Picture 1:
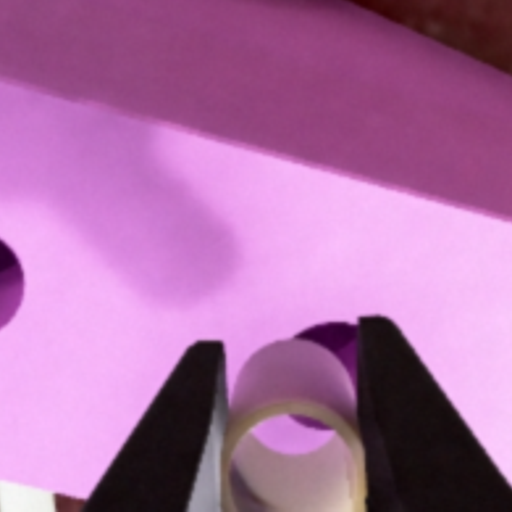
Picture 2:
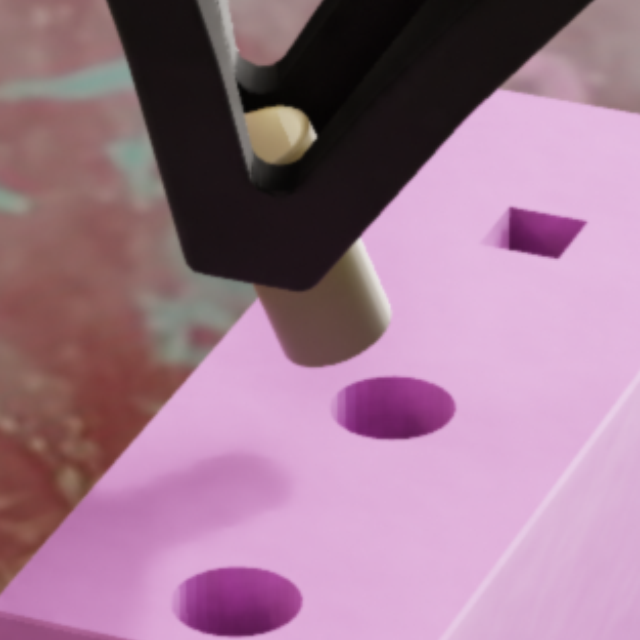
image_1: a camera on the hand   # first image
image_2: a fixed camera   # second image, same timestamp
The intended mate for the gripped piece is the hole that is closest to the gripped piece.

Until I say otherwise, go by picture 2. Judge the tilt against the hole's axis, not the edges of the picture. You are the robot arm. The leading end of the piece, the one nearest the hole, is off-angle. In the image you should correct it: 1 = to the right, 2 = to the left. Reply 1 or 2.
2
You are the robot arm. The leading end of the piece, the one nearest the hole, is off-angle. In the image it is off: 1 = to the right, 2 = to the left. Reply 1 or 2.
1
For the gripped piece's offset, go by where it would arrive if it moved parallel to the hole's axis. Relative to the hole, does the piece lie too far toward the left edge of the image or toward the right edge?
It lies too far toward the left edge.
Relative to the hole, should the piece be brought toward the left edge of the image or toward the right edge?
It should be brought toward the right edge.
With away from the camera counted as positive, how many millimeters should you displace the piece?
5.9 mm
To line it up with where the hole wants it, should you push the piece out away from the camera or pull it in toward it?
Push out
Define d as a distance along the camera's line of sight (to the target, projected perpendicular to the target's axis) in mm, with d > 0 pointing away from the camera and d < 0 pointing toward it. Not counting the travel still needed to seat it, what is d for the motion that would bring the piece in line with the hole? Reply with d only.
5.9
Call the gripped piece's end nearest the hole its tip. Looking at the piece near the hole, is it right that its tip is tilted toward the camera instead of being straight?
No
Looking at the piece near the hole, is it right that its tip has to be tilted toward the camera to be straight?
Yes
